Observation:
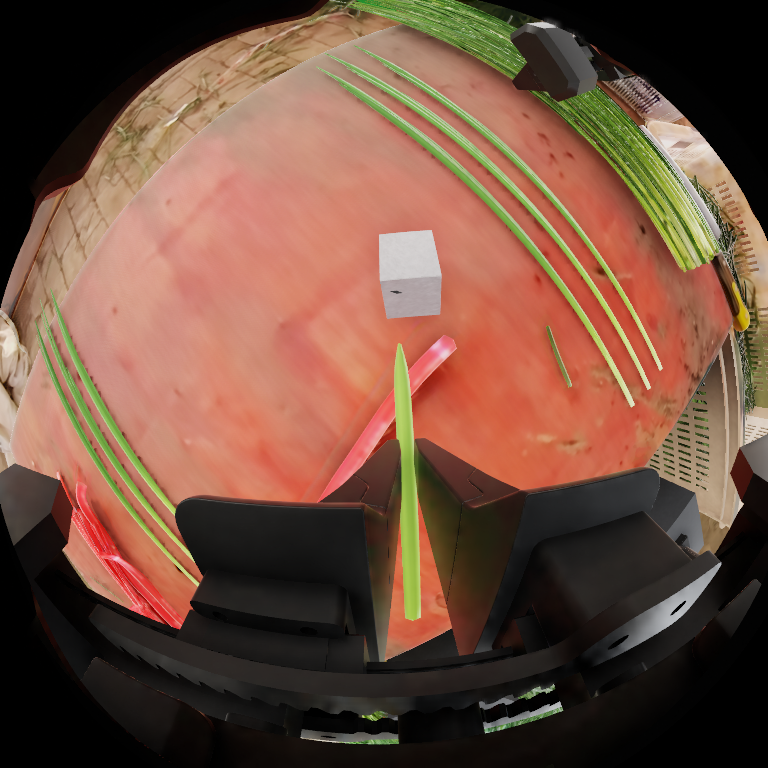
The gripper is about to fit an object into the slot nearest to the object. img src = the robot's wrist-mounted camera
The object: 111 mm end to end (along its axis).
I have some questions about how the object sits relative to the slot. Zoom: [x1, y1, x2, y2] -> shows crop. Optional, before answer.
[310, 230, 470, 390]
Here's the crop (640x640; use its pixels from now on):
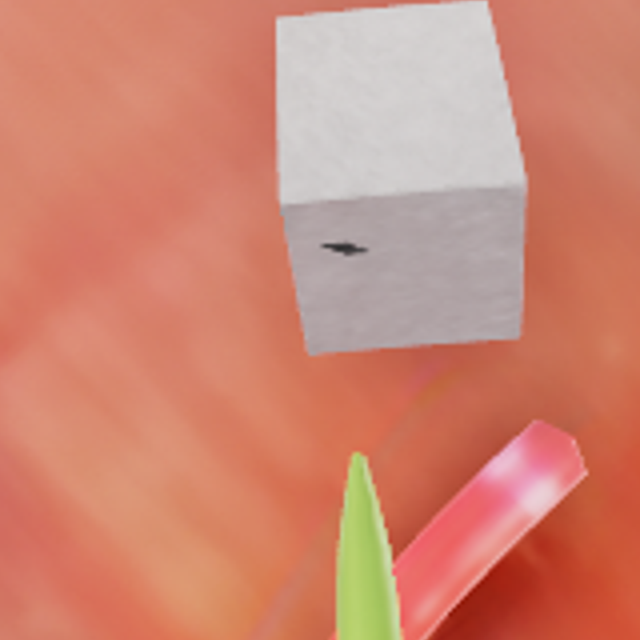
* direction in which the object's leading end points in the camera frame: [-0.03, -0.89, 0.46]
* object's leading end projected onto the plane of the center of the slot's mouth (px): [346, 260]
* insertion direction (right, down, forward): [-0.02, -0.89, 0.45]

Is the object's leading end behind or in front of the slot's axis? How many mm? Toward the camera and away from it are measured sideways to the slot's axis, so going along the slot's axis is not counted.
2 mm behind

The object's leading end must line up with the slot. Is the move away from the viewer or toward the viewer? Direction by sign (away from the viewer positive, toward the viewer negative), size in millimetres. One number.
-2

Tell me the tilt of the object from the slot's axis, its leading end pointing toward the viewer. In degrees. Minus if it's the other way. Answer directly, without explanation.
0
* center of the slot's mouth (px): [346, 248]
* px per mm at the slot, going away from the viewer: 5.6
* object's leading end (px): [358, 452]

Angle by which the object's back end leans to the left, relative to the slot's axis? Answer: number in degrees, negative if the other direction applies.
-1
